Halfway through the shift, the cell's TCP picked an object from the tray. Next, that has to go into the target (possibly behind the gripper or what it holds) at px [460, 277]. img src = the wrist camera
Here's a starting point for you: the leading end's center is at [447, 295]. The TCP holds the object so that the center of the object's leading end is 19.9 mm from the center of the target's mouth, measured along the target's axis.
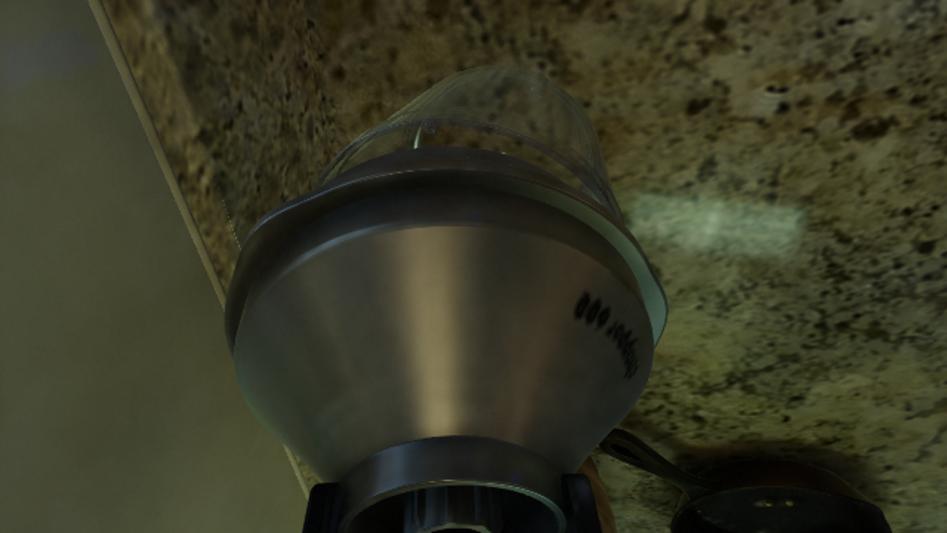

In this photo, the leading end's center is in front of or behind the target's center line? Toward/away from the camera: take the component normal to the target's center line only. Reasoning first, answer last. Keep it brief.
Leading end at [447, 295], target at [460, 277]
Gap along the axis ≈ 19.9 mm
Pushed straight in, it lands at [459, 262]
Its miss has a component of 13.9 px toward the viewer
Scale that way ≈ 1.85 px/mm
Offset = 13.9 / 1.85 = 7.5 mm
Final answer: in front
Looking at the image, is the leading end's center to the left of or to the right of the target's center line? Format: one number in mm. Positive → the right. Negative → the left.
-2.7
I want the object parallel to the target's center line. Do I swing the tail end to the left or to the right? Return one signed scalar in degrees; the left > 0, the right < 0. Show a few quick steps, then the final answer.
Leading end at [447, 295]
50 mm back along its center line: [450, 412]
If it were straight, that would be at [406, 408]
The difference has a component of 42.6 px to the right
At about 3.39 px/mm, that's 42.6 / 3.39 = 12.6 mm
Its tail end leans asin(12.6 / 50) = 15° that way, so its leading end points to the left
Final answer: +15
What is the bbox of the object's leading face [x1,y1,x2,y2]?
[276, 146, 610, 394]
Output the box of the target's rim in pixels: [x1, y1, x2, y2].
[309, 125, 626, 381]
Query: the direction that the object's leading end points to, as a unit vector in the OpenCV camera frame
[-0.06, -0.64, 0.76]
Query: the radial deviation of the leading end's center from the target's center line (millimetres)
8.0
